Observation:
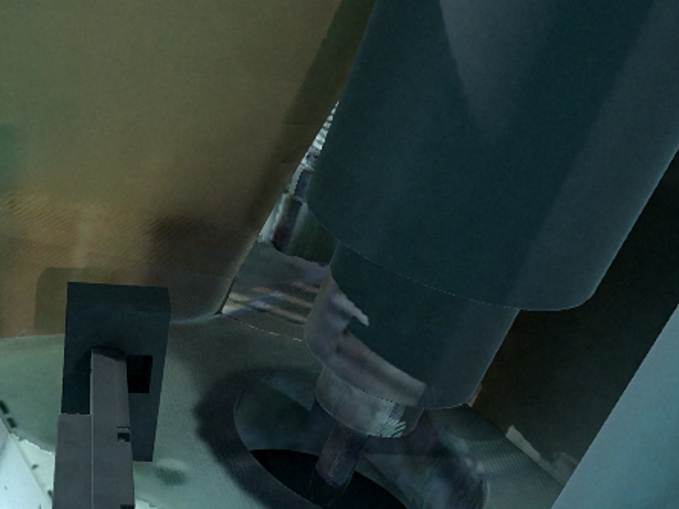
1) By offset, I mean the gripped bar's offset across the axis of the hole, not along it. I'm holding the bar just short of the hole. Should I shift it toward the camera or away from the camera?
I should shift it away from the camera.
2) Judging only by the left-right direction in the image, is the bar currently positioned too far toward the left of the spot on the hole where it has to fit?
Yes
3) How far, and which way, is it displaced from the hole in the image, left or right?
8 mm left
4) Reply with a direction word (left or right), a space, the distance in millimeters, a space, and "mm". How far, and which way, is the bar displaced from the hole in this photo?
left 8 mm
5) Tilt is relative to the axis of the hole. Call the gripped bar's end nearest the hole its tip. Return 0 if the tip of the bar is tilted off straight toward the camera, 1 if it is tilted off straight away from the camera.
1
